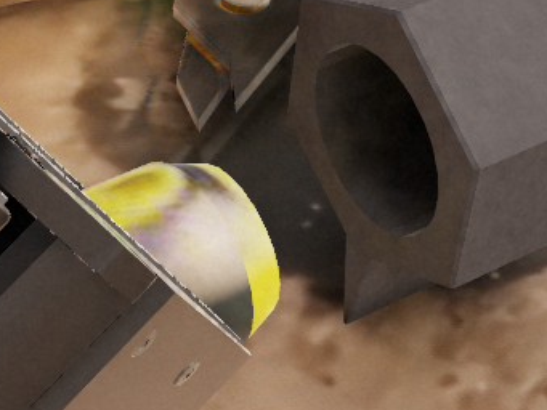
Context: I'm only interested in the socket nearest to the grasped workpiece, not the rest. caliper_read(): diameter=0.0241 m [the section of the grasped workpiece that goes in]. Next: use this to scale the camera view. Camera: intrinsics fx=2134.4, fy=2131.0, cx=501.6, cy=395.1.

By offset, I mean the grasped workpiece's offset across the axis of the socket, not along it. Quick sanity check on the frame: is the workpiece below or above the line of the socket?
Below

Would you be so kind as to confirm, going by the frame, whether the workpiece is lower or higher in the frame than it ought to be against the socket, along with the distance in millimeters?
Lower, 4.2 mm

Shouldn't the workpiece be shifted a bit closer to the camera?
Yes

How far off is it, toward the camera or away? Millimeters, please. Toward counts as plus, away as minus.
-0.7 mm
